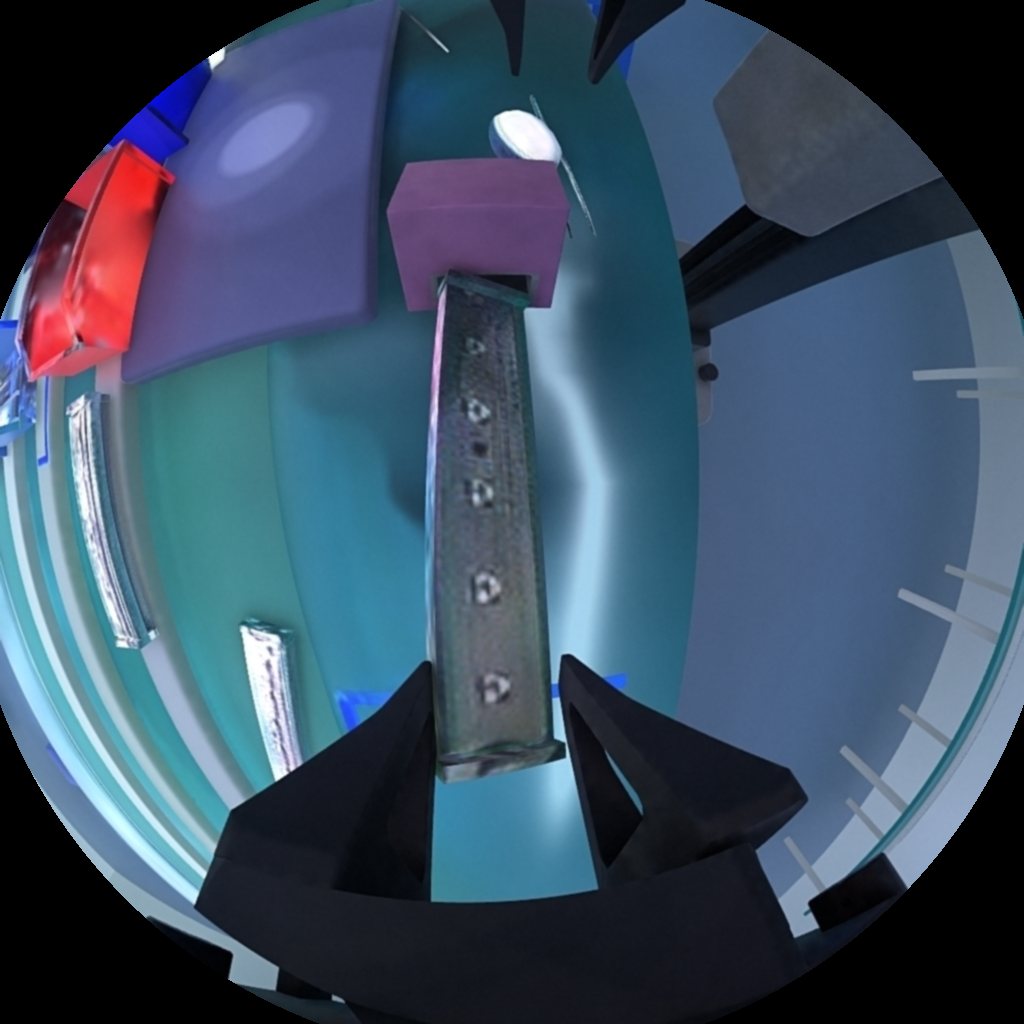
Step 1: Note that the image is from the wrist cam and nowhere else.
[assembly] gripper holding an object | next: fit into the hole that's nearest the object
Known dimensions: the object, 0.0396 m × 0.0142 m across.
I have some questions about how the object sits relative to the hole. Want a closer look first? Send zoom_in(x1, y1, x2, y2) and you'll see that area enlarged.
zoom_in(280, 230, 650, 600)
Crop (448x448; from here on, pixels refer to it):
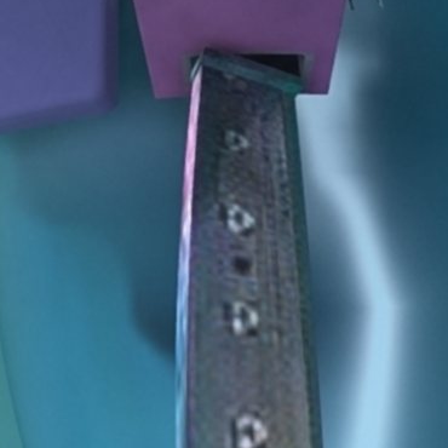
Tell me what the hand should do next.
Twist the object 24° counterclockwise, as seen from its back end. Then slide it straight in.
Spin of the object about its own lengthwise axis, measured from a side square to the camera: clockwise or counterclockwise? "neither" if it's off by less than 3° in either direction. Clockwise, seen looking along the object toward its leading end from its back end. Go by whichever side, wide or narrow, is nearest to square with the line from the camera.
clockwise
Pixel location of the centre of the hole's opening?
[247, 70]
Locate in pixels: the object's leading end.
[247, 73]
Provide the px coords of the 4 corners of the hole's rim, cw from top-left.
[189, 56], [305, 54], [301, 86], [194, 87]
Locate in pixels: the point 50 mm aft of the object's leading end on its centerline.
[248, 173]
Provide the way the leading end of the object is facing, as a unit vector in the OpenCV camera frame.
[-0.05, -0.95, 0.29]
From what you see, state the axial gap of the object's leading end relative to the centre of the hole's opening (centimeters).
0.21 cm
